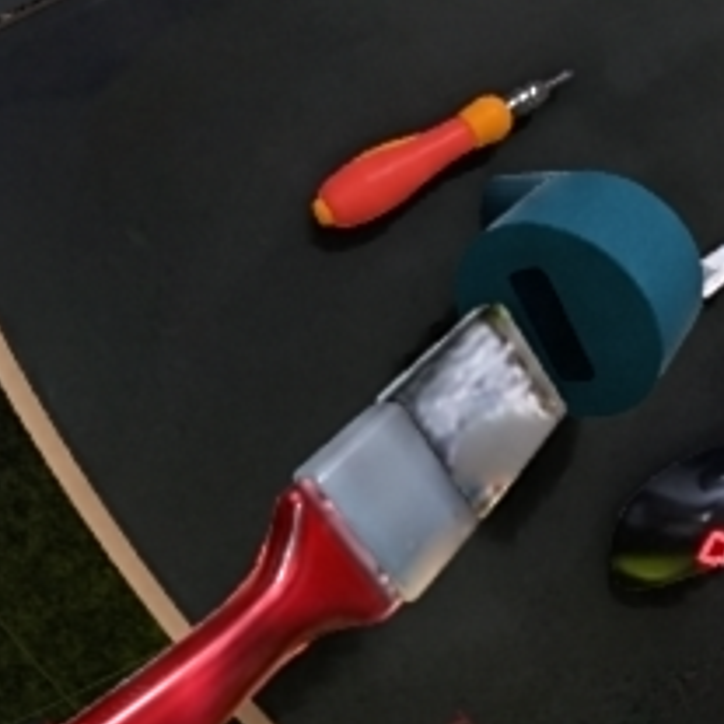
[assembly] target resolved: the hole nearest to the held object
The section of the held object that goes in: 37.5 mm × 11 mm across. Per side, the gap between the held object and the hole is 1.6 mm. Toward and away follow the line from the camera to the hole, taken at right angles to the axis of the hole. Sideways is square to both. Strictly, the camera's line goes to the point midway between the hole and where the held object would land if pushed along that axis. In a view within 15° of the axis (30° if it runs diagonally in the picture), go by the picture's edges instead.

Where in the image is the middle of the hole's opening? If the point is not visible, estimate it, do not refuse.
(552, 327)
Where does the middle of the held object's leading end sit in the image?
(525, 358)
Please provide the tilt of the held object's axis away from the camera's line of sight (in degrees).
47
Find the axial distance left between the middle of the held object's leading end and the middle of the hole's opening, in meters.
0.025
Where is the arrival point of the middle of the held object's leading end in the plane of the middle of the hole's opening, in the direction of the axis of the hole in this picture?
(568, 309)
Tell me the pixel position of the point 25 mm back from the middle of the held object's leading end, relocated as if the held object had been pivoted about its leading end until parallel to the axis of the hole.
(474, 414)
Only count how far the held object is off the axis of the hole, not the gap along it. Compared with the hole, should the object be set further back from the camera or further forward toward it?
Further back
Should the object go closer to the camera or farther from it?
Farther
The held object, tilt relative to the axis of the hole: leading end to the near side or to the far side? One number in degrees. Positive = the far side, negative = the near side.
2
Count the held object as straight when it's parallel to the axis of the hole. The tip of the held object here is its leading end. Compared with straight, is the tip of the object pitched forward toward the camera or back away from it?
The tip is pitched back away from the camera.
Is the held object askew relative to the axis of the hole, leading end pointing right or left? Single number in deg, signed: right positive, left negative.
0
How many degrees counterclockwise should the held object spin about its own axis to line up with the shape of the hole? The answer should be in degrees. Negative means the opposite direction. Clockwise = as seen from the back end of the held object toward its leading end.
-6
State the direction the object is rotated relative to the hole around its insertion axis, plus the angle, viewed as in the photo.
counterclockwise, 6°
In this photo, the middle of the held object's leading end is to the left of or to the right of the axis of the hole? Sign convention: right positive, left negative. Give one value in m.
0.000
